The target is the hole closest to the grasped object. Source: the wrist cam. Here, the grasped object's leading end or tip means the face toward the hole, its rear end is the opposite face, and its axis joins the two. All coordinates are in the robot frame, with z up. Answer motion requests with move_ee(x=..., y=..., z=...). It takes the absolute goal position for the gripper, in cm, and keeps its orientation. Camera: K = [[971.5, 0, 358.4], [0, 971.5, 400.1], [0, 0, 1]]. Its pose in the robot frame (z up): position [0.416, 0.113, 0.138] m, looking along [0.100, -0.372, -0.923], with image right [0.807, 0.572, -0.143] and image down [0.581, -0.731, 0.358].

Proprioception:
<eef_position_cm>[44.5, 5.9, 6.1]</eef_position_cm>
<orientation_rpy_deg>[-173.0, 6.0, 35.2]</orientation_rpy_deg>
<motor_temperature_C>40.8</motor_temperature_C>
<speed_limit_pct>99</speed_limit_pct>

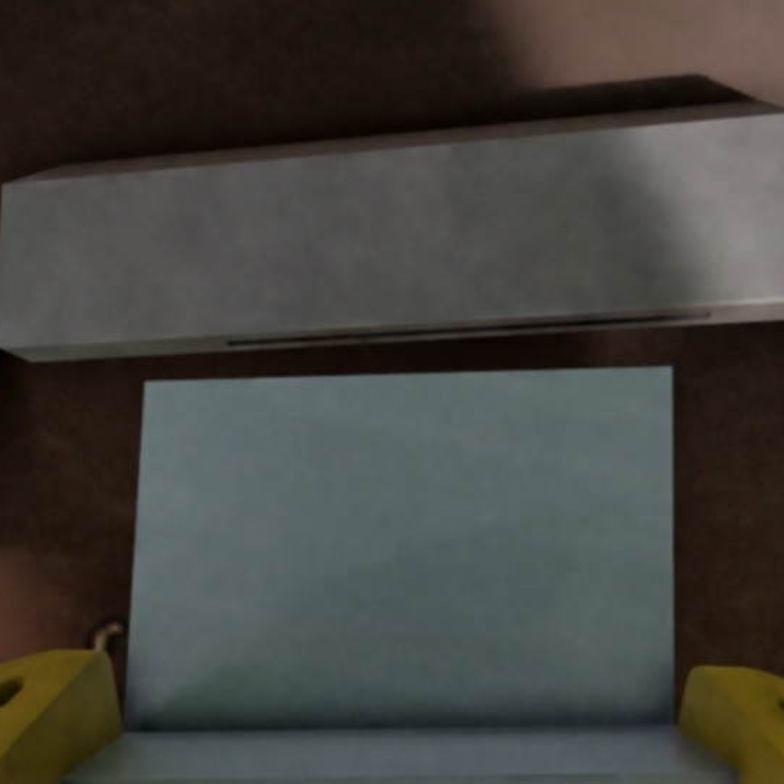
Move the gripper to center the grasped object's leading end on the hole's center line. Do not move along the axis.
move_ee(x=45.3, y=5.8, z=5.1)
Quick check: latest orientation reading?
[-173.0, 6.0, 35.2]
